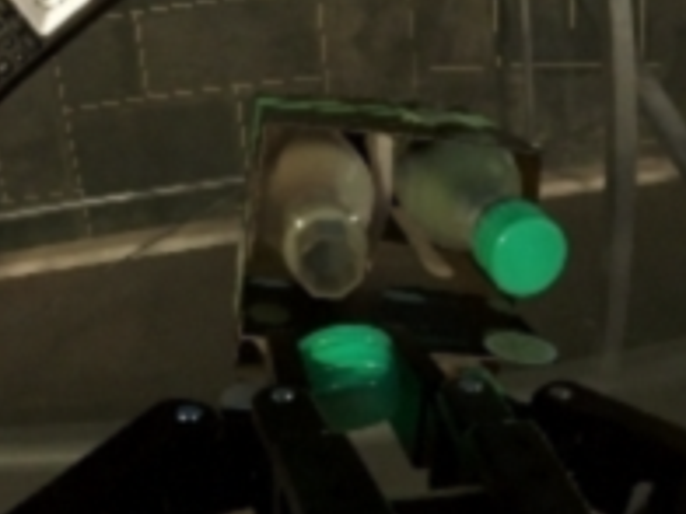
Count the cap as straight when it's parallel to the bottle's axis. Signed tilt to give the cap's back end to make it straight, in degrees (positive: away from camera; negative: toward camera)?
-27°

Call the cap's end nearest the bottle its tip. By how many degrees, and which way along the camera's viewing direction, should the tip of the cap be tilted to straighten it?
27° away from the camera

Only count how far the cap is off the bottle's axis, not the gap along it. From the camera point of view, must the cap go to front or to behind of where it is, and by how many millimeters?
To front, 10.8 mm
